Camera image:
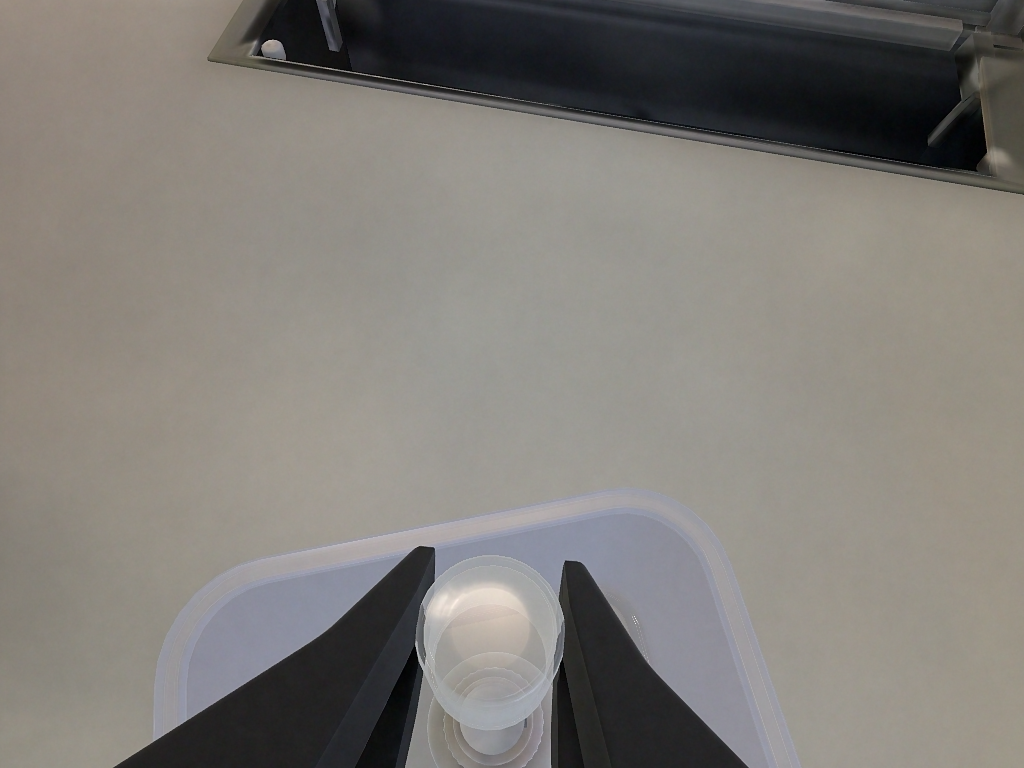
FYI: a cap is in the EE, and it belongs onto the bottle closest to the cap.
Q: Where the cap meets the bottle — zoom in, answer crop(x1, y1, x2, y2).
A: crop(320, 478, 610, 768)
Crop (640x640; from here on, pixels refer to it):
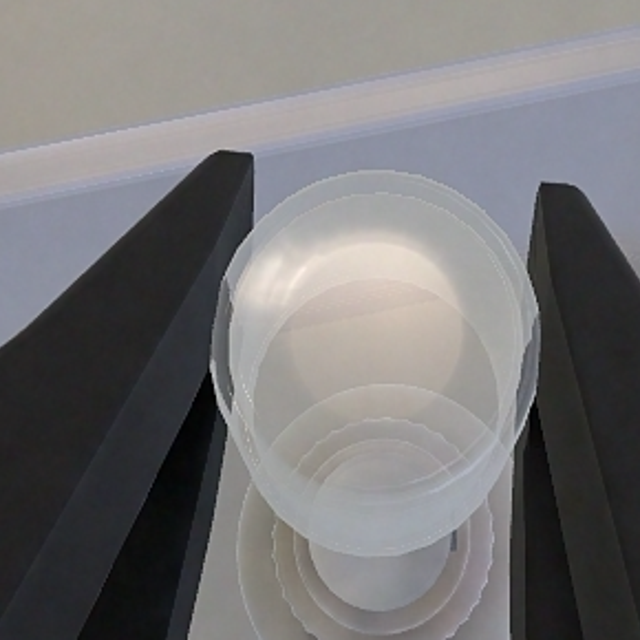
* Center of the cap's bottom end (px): (375, 404)
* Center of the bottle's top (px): (379, 529)
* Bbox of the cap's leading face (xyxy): [238, 265, 513, 557]
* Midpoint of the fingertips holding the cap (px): (390, 231)
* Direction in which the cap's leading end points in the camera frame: [-0.03, 0.52, 0.85]
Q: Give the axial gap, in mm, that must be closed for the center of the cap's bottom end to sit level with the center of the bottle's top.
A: Unclear from nearly end-on: roughly 20 to 37 mm. A look from the side would help.
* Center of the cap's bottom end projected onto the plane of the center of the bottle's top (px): (381, 438)
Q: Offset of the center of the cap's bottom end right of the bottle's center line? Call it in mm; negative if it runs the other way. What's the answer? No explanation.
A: +0.1
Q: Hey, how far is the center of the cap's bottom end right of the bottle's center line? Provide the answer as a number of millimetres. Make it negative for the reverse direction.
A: +0.1
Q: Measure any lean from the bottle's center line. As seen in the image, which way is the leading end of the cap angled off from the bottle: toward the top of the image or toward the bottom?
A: bottom
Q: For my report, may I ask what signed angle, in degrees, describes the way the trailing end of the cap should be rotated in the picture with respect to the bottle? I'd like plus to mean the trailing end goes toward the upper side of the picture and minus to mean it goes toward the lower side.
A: -4°
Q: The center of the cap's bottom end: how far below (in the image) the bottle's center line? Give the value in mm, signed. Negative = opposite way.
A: -7.9
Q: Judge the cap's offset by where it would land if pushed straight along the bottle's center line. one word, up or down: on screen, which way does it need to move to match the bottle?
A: down
